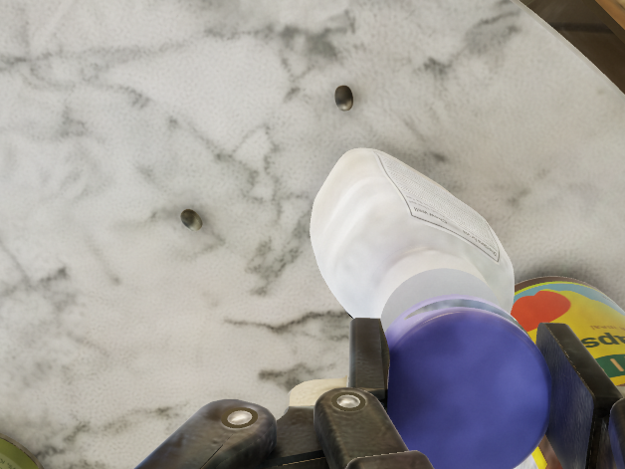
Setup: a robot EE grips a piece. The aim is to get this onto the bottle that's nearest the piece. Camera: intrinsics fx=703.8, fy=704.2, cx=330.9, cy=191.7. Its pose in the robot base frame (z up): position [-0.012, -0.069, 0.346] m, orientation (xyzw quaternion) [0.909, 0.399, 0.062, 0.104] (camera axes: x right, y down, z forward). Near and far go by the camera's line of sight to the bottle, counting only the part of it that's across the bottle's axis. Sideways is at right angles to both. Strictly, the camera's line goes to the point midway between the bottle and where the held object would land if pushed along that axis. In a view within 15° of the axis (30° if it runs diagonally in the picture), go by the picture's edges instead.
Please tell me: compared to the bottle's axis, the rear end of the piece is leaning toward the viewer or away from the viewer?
toward

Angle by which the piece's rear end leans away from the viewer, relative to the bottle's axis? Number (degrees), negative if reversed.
-7.1

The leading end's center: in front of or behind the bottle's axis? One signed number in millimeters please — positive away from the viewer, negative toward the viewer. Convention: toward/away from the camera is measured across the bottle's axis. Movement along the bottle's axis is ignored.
-2.9

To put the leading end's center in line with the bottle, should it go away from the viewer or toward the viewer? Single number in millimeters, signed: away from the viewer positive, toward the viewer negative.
+2.9

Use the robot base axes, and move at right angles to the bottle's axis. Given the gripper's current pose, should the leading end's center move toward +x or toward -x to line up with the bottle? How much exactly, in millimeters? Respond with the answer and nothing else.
3.2 mm +x

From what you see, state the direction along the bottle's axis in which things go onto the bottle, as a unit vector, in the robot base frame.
[0.00, 0.00, -1.00]

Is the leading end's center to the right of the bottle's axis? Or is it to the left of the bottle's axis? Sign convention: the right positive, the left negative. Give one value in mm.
-1.6

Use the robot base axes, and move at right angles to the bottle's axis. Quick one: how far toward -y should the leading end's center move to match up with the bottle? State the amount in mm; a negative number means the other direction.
-0.5

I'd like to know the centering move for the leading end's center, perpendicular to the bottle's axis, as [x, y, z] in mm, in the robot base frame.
[3.2, 0.5, 0.0]
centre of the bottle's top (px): (441, 327)
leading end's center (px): (454, 375)
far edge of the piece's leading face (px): (485, 449)
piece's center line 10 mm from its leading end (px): (462, 392)
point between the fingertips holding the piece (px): (454, 355)
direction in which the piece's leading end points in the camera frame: [0.01, -0.12, 0.99]
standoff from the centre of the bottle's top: 31.1 mm
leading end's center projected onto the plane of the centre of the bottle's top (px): (432, 320)
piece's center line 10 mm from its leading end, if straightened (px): (463, 397)
